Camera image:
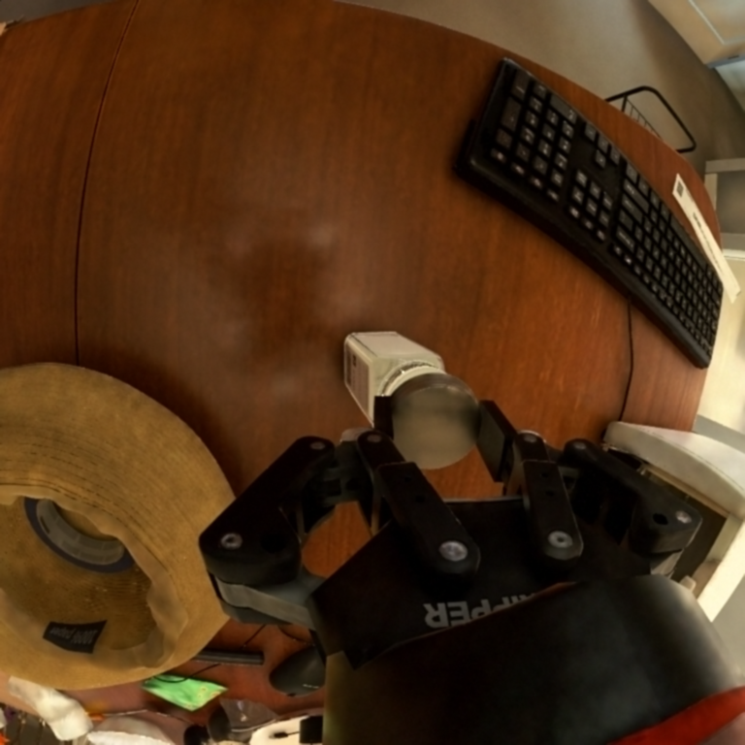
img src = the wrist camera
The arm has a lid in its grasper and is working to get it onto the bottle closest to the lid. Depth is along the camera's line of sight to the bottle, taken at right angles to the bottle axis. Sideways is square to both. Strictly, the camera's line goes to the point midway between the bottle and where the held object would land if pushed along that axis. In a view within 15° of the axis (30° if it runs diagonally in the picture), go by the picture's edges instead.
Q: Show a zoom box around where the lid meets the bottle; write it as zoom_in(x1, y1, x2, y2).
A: zoom_in(350, 330, 520, 500)
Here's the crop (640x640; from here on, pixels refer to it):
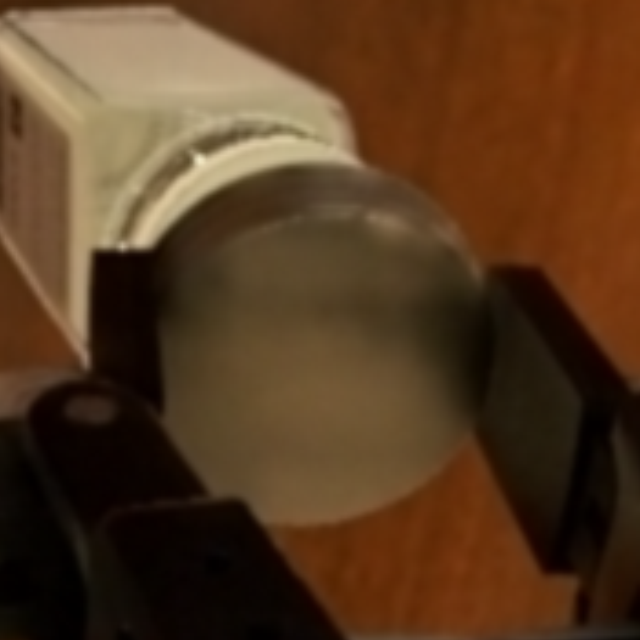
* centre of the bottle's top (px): [281, 292]
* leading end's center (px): [304, 329]
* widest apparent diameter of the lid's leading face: 363 px
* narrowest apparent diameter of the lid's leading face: 315 px
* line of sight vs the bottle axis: 30°
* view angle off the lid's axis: 29°
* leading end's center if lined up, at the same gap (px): [316, 324]
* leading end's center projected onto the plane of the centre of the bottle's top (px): [269, 297]
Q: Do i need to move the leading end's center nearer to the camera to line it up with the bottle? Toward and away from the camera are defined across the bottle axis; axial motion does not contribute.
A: no
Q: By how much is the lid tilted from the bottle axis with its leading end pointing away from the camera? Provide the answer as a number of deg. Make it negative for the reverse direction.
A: +6
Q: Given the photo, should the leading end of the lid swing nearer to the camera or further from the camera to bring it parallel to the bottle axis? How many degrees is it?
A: nearer, 6°
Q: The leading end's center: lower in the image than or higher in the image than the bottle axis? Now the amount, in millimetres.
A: lower, 1.5 mm
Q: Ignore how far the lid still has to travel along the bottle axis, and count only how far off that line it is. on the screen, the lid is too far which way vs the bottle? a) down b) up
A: a
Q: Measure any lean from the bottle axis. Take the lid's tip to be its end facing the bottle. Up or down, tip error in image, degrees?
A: Up 14°
